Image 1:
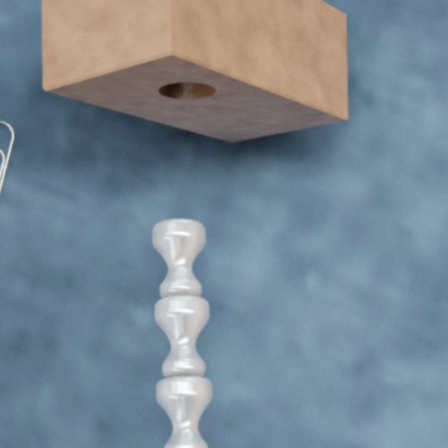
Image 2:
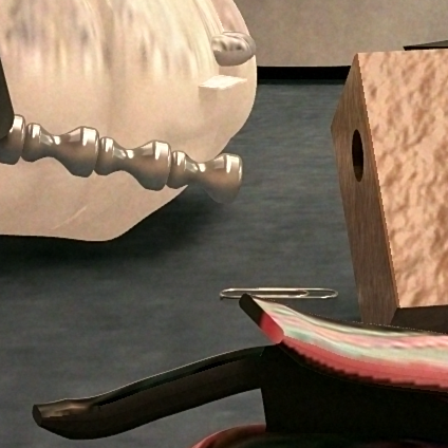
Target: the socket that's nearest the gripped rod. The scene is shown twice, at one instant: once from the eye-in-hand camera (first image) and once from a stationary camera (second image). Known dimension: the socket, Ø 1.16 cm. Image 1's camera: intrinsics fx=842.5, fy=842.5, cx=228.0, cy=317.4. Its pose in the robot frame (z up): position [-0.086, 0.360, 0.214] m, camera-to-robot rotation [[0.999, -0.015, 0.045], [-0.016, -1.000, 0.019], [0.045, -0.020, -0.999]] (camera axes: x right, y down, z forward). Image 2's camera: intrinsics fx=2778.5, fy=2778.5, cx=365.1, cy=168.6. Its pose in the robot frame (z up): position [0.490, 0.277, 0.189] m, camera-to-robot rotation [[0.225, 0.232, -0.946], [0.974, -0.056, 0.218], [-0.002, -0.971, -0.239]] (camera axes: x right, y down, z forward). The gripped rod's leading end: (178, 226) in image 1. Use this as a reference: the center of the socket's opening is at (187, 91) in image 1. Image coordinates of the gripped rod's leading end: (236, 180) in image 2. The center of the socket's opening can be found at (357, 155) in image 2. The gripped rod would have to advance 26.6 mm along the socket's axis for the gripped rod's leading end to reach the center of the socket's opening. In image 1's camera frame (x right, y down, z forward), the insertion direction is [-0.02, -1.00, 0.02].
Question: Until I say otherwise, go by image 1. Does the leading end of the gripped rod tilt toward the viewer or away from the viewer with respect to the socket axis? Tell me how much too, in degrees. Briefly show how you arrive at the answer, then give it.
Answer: If it were straight, the gripped rod would be seen about 83° from end-on
It's seen about 69° from end-on
Its back end leans 83 - 69 = 14° toward the viewer, so its leading end points away from the viewer
Answer: 14° away
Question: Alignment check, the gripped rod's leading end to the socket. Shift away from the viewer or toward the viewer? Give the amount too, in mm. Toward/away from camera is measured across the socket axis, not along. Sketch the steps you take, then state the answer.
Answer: Image 1: leading end at (178, 226), socket at (187, 91)
Image 2: leading end at (236, 180), socket at (357, 155)
Let g be the gap along the axis, d the offset away from image 1's camera, and s the offset to the right in image 1
s ≈ -2.1 mm
In image 1 it looks 26.8 mm out along the axis: 0.96 g + 0.28 d = 26.8
In image 2 it looks 3.9 mm across the axis (down is positive): 0.97 d + 0.25 s = 3.9
Solving: g = 26.6 mm, d = 4.6 mm
Answer: 4.6 mm toward
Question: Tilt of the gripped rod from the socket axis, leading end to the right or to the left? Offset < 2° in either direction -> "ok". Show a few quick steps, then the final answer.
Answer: Leading end at (178, 226)
30 mm back along its center line: (183, 370)
If it were straight, that would be at (180, 372)
The difference has a component of 2.5 px to the right
At about 5.01 px/mm, that's 2.5 / 5.01 = 0.5 mm
Its back end leans asin(0.5 / 30) = 1° that way, so its leading end points to the left
Answer: ok
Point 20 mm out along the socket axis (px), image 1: (188, 190)
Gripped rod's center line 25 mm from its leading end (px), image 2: (125, 160)
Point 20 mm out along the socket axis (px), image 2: (268, 160)
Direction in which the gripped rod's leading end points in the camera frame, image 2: [0.94, 0.17, 0.29]
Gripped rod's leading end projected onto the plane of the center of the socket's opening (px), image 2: (355, 173)
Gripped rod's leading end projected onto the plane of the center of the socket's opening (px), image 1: (176, 97)
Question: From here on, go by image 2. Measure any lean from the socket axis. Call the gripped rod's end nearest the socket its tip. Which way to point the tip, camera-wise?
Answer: Toward the camera.
